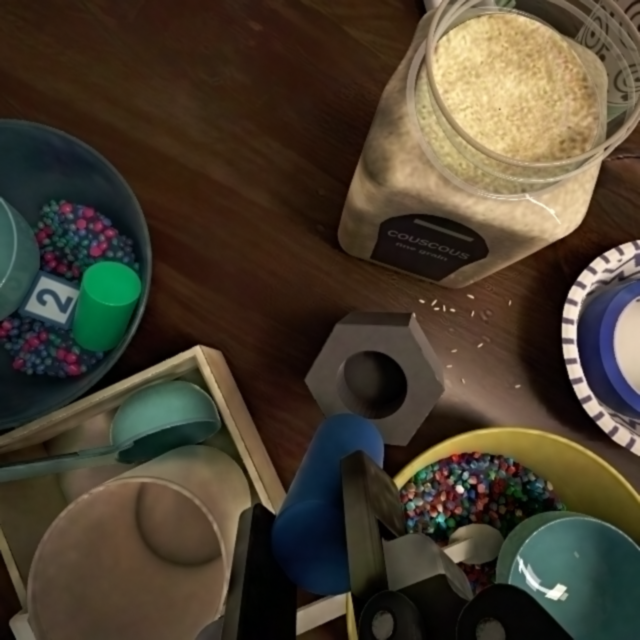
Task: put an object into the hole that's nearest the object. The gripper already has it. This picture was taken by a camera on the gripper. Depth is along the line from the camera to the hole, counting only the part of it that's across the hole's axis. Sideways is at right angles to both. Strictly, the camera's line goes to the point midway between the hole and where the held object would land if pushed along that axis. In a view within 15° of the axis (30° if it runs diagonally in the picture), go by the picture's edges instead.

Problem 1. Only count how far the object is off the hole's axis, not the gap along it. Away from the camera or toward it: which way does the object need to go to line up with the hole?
toward
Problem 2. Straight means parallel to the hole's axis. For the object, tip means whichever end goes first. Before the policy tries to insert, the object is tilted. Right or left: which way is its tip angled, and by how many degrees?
Left, 4 degrees
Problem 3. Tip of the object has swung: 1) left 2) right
1
